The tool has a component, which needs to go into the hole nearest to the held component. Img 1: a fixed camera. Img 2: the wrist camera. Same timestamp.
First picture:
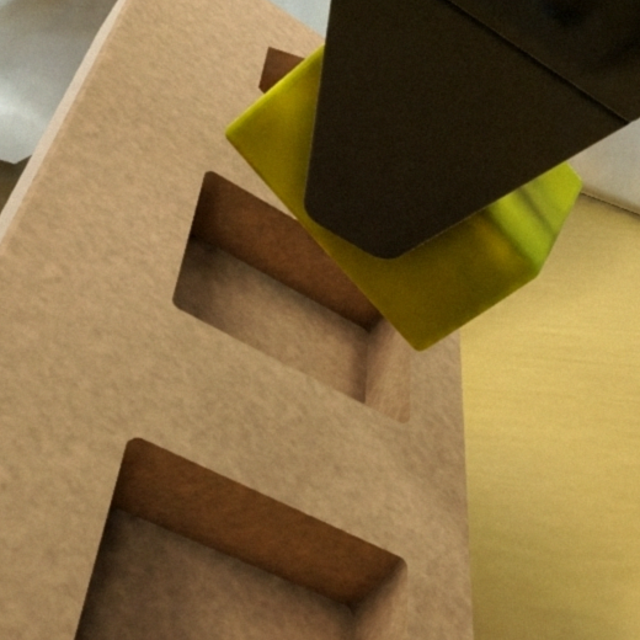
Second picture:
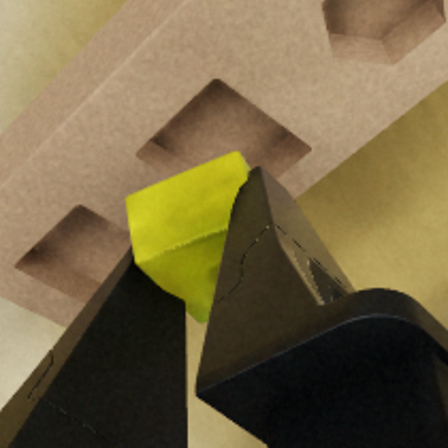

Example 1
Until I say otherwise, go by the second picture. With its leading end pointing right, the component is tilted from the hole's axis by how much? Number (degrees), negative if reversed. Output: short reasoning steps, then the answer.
Leading end at (209, 209)
10 mm back along its center line: (216, 245)
If it were straight, that would be at (215, 241)
The difference has a component of 0.3 px right
At about 4.65 px/mm, that's 0.3 / 4.65 = 0.1 mm
Its back end leans asin(0.1 / 10) = 1° that way, so its leading end points left
Answer: -1
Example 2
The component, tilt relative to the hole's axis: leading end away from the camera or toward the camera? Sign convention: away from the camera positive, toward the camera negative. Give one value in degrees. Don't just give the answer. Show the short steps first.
If it were straight, the component would be seen about 44° from end-on
It's seen about 54° from end-on
Its back end leans 54 - 44 = 10° away from the camera, so its leading end points toward the camera
Answer: -10
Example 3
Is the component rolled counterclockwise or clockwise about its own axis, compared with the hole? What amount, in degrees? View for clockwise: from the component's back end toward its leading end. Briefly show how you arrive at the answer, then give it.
Across its leading end, its midline runs from (155, 230) to (265, 187)
Matched to the hole, that would run from (167, 239) to (254, 177)
So it's rolled about 20° clockwise
Answer: 20° clockwise
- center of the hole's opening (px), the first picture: (304, 293)
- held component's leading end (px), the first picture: (363, 201)
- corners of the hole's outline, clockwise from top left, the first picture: (206, 167), (411, 285), (409, 427), (167, 303)
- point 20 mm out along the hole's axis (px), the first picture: (395, 188)
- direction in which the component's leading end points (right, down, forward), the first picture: [-0.72, 0.51, 0.46]
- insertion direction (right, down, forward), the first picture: [-0.63, 0.64, 0.45]
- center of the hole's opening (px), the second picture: (223, 151)
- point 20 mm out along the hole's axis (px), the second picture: (235, 208)
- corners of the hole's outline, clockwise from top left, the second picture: (131, 154), (216, 76), (314, 148), (230, 216)
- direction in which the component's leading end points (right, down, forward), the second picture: [-0.11, -0.75, 0.65]
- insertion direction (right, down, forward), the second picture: [-0.07, -0.65, 0.76]
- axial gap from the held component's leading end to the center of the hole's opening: 18.8 mm
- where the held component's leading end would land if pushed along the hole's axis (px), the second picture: (200, 155)
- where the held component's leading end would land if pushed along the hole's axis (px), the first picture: (277, 302)
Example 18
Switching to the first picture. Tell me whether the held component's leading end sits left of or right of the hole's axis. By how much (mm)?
1.9 mm left
